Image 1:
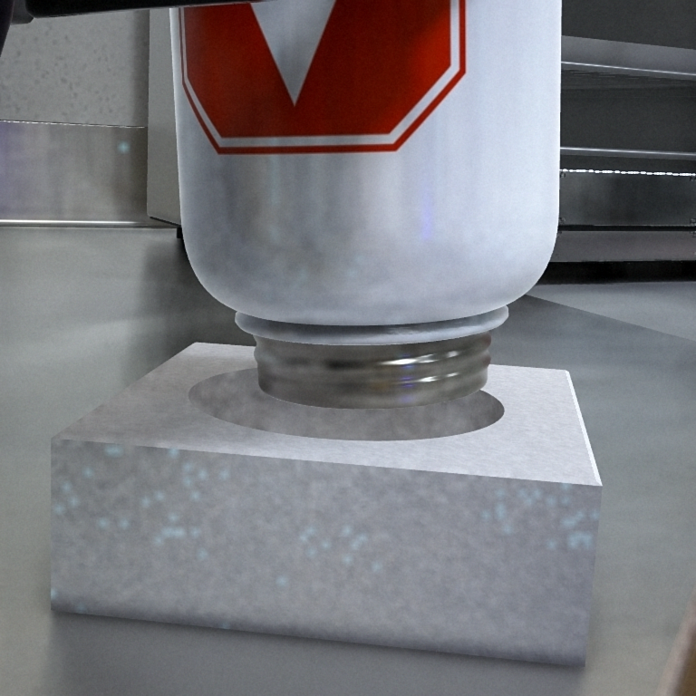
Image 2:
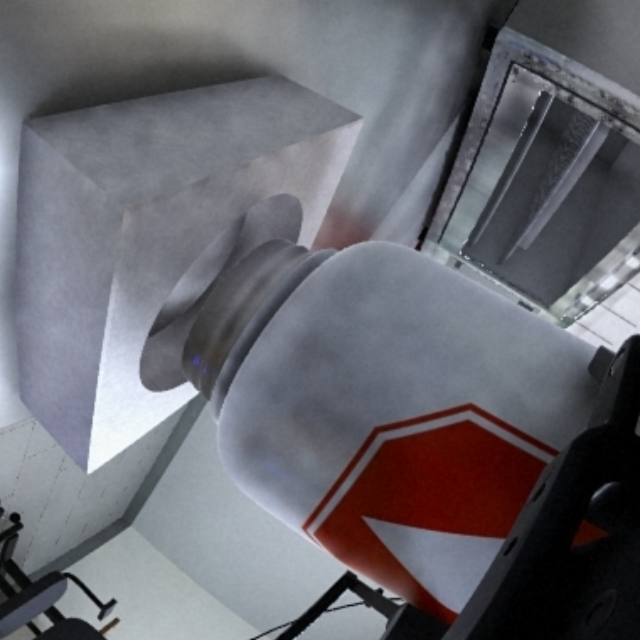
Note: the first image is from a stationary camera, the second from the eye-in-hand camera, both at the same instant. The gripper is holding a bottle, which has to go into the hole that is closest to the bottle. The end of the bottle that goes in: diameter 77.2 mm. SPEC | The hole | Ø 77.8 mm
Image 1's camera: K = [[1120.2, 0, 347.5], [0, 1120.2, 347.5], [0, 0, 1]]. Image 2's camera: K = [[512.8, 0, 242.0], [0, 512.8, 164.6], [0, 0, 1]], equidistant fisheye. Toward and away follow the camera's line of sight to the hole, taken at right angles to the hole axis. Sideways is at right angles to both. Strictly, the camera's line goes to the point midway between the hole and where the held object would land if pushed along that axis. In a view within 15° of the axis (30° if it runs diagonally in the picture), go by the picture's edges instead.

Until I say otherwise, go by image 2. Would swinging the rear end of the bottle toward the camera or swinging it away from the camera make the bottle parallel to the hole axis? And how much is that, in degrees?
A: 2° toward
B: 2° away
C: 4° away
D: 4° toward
C
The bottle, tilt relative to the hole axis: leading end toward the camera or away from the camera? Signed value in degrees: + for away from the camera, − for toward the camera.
4
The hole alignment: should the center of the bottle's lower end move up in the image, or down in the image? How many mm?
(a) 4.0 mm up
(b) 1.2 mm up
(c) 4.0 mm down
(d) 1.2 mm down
b
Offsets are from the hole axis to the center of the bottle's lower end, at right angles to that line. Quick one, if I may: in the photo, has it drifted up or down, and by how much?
Down, 1.2 mm
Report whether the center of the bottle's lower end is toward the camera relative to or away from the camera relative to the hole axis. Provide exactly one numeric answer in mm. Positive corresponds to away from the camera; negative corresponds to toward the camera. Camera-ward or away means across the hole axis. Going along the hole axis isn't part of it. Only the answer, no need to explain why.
7.2
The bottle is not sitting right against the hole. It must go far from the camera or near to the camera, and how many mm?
Near to the camera, by 7.2 mm.
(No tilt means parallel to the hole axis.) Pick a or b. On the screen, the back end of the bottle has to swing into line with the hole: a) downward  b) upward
a
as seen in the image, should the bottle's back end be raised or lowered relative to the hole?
it should be lowered.
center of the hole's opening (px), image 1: (346, 397)
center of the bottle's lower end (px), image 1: (372, 381)
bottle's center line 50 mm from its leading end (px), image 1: (368, 179)
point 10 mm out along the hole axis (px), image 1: (348, 358)
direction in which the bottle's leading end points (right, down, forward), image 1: [0.03, 0.98, 0.20]
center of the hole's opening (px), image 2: (229, 298)
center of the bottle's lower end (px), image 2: (240, 312)
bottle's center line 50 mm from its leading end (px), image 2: (369, 396)
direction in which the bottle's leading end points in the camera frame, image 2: [-0.77, -0.42, 0.49]
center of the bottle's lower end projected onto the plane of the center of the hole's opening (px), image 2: (232, 306)
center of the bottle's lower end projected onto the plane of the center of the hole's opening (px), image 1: (372, 395)
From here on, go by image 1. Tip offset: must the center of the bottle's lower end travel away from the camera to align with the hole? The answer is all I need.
no
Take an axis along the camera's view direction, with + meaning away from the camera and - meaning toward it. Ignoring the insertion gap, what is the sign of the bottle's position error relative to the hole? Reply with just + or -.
+
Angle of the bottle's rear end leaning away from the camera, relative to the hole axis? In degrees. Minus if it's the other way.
-1
